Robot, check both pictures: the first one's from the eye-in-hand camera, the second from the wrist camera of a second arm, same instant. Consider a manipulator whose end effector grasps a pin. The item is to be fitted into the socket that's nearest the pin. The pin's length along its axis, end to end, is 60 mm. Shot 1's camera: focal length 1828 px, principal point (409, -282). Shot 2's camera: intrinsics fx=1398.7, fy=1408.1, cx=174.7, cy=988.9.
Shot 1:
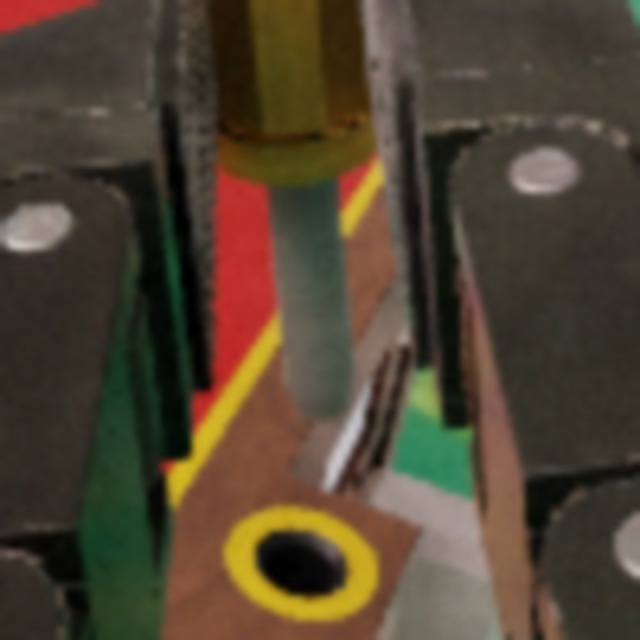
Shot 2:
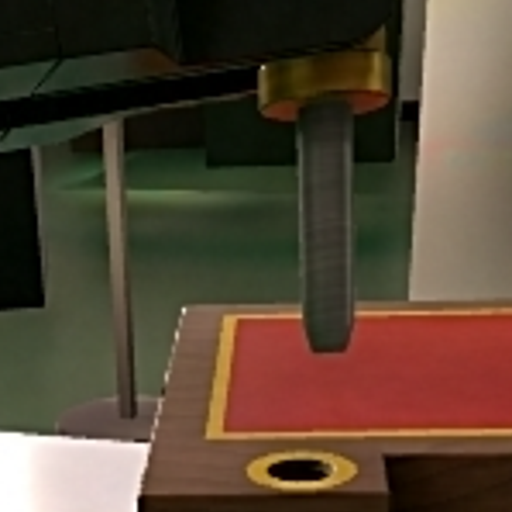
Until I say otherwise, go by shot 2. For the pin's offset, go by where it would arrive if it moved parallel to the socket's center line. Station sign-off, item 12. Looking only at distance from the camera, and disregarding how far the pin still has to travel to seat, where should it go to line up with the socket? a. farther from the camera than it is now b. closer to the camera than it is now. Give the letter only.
b

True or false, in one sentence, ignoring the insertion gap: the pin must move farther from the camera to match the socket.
False, it must not move farther from the camera.

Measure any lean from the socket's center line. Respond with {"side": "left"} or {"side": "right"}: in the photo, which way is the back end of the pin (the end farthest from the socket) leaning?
{"side": "left"}

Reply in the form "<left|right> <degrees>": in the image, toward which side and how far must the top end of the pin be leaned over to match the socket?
right 3

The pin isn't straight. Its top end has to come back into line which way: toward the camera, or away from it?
toward

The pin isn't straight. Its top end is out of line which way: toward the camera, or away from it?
away

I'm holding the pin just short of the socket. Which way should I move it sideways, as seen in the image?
Left.

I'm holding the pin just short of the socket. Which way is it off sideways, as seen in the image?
Right.
